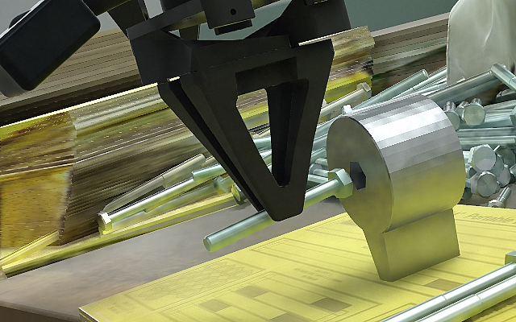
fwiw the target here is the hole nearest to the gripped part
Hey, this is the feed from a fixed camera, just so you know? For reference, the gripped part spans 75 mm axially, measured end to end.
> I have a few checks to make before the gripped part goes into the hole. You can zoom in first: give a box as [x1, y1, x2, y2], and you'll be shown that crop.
[250, 110, 400, 260]
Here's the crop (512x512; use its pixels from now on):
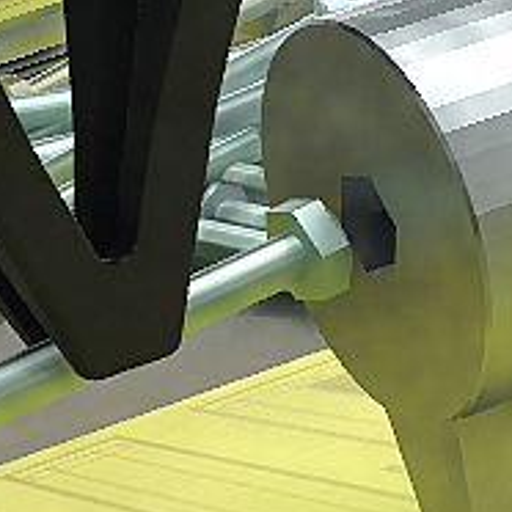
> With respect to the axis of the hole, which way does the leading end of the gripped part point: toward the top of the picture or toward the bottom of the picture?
Up
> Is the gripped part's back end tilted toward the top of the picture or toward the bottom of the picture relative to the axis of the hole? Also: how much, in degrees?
5° down
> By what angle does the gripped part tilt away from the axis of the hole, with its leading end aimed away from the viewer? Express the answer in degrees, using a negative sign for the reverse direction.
2
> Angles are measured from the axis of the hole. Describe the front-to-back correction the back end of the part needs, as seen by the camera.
Leaning away from the camera
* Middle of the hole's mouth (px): [367, 225]
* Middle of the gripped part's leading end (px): [325, 241]
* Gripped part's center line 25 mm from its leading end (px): [175, 311]
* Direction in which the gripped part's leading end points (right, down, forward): [0.84, -0.36, 0.40]
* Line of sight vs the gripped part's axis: 62°
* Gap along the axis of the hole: 7 mm
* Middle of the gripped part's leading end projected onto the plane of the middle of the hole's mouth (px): [366, 227]
